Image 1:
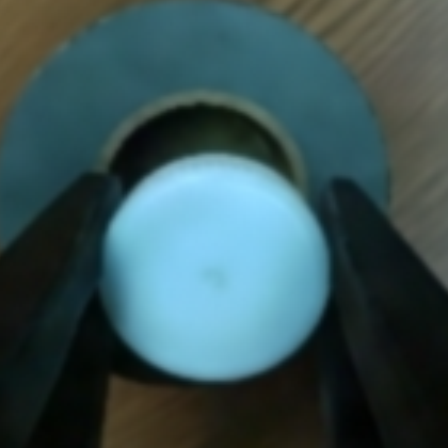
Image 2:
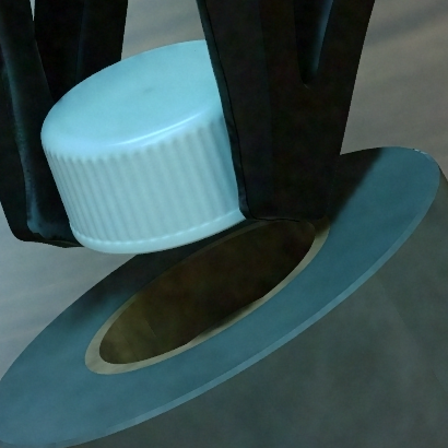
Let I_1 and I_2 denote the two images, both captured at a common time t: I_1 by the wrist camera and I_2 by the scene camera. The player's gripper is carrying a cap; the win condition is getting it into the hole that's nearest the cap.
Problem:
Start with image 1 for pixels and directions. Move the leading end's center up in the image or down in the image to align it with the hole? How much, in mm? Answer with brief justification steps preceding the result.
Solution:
Leading end at (214, 255), hole at (202, 200)
Gap along the axis ≈ 10.8 mm
Pushed straight in, it lands at (198, 240)
Its miss has a component of 39.8 px down in the image
Scale that way ≈ 5.99 px/mm
Offset = 39.8 / 5.99 = 6.6 mm
Final answer: 6.6 mm up
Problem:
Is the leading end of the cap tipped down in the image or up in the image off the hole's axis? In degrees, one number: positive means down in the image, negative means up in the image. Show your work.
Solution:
Leading end at (214, 255)
10 mm back along its center line: (214, 270)
If it were straight, that would be at (232, 271)
The difference has a component of 1.7 px up in the image
At about 7.04 px/mm, that's 1.7 / 7.04 = 0.2 mm
Its back end leans asin(0.2 / 10) = 1° that way, so its leading end points down in the image
Final answer: 1
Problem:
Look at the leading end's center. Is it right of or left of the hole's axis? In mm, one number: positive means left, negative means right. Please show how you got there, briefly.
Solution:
Leading end at (214, 255), hole at (202, 200)
Gap along the axis ≈ 10.8 mm
Pushed straight in, it lands at (198, 240)
Its miss has a component of 3.3 px left
Scale that way ≈ 6.18 px/mm
Offset = 3.3 / 6.18 = 0.5 mm
Final answer: 0.5
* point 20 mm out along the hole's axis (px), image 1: (234, 223)
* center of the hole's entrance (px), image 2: (206, 290)
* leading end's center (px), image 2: (186, 193)
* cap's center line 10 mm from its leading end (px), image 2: (161, 125)
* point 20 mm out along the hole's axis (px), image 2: (126, 159)
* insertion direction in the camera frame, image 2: [0.50, 0.82, 0.26]
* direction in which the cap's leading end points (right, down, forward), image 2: [0.31, 0.86, 0.40]
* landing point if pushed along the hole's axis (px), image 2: (228, 263)
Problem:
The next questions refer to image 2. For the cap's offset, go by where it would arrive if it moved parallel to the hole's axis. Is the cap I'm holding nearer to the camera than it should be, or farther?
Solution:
It's farther than it should be.
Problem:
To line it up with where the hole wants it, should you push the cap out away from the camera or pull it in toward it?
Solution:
Pull in
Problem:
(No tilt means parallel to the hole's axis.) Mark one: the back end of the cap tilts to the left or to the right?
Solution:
right
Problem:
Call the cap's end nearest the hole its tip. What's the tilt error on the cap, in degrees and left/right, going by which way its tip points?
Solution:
10° left
